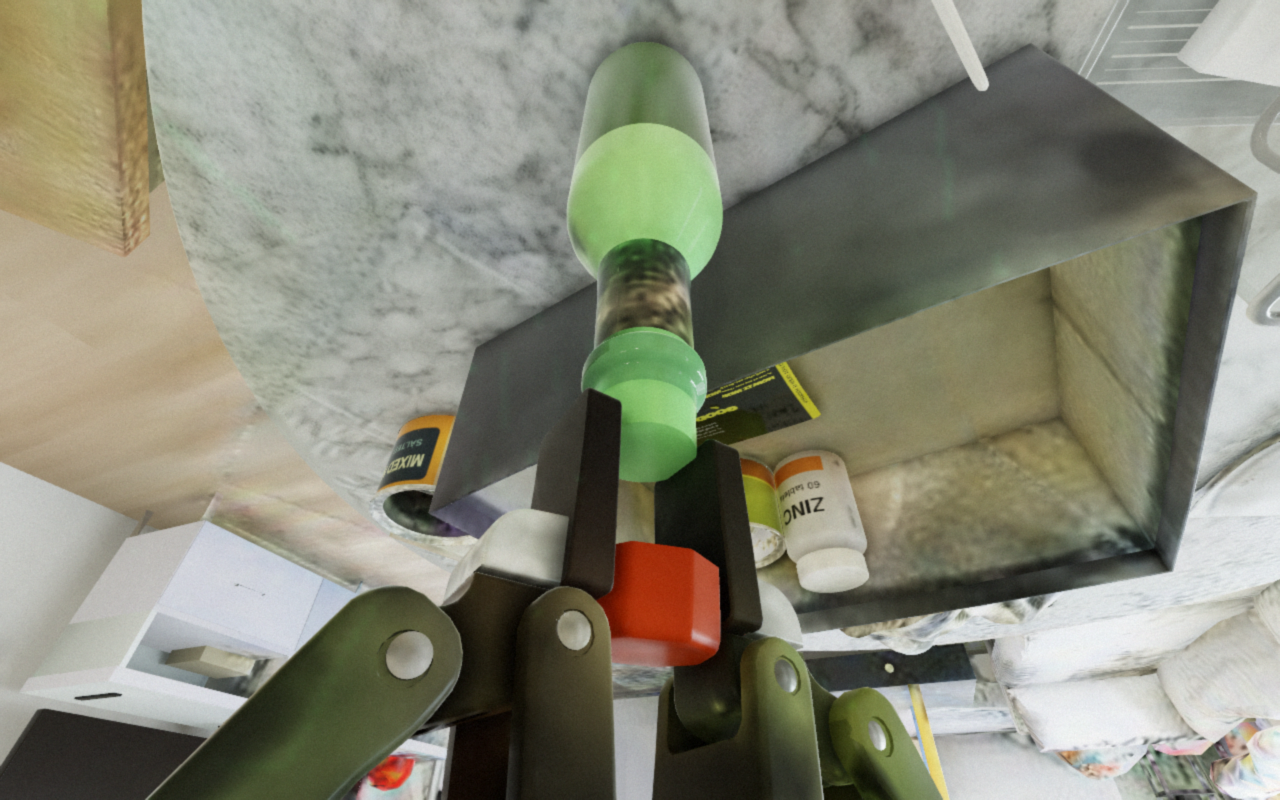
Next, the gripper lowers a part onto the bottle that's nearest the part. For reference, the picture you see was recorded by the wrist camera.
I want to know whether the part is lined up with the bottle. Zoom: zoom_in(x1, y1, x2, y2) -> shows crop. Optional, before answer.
zoom_in(500, 290, 940, 730)
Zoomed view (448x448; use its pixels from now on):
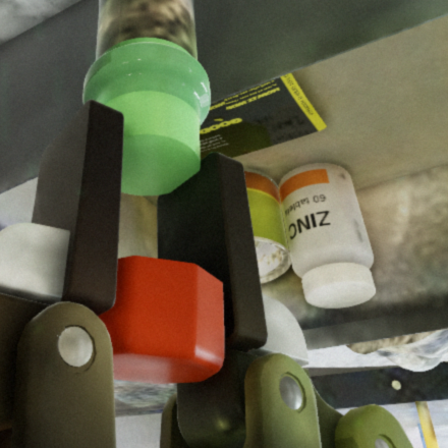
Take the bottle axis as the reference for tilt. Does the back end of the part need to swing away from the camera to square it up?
No
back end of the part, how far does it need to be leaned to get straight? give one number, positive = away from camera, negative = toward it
-5°
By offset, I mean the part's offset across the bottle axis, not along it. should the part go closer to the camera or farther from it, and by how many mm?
farther from the camera, 2.8 mm
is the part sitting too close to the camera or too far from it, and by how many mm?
too close to the camera, 2.8 mm
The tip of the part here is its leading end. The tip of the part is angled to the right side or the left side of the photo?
It is angled to the right side.
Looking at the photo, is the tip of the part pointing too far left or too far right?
It's pointing too far right.
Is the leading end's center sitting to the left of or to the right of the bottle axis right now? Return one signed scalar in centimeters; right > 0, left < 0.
0.06
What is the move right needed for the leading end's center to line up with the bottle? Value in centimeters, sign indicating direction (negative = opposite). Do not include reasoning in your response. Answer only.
-0.06
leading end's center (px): (149, 283)
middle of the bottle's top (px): (146, 167)
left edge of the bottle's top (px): (92, 167)
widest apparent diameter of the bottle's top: 107 px
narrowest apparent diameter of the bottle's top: 63 px
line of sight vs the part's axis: 71°
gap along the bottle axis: 2.55 cm
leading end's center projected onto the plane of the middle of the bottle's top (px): (149, 159)
